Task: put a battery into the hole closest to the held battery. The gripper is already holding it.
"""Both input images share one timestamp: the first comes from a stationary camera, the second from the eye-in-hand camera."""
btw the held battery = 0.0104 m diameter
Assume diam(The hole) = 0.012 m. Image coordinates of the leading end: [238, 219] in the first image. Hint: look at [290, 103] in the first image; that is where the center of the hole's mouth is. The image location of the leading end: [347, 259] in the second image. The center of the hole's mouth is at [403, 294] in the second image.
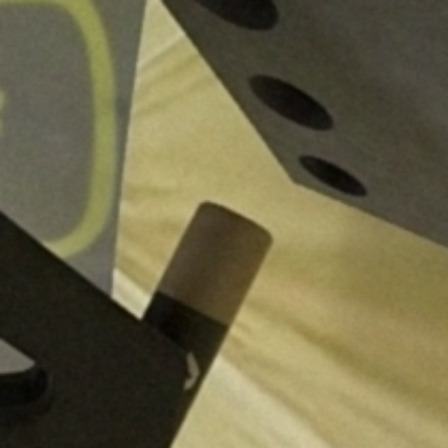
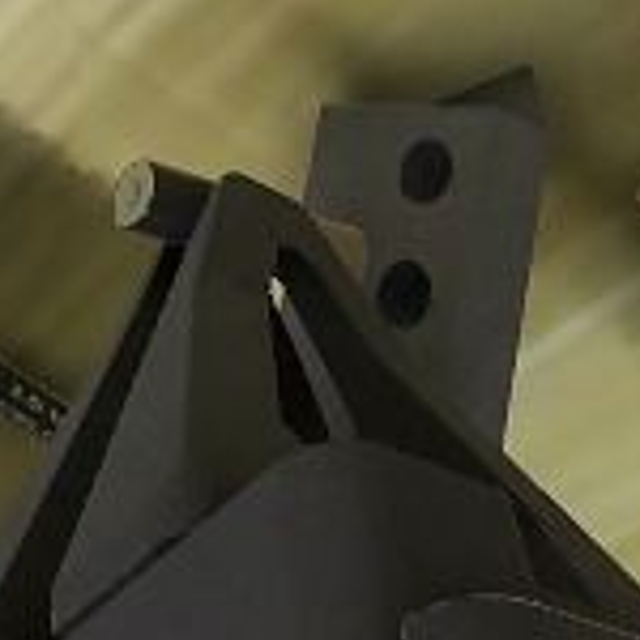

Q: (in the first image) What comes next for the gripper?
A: Tilt the battery's back end 2.5° to the left, pivoting on its leading end. Shift the battery 0.16 cm to the left and 0.28 cm toward the viewer. Then guide it straight in.
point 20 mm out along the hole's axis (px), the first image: [209, 243]
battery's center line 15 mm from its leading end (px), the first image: [182, 329]
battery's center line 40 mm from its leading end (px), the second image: [152, 198]
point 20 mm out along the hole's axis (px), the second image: [323, 274]
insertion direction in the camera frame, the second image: [0.70, 0.32, 0.64]
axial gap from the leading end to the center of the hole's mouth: 1.53 cm
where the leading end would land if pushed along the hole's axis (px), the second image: [406, 276]
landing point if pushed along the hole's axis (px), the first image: [297, 116]
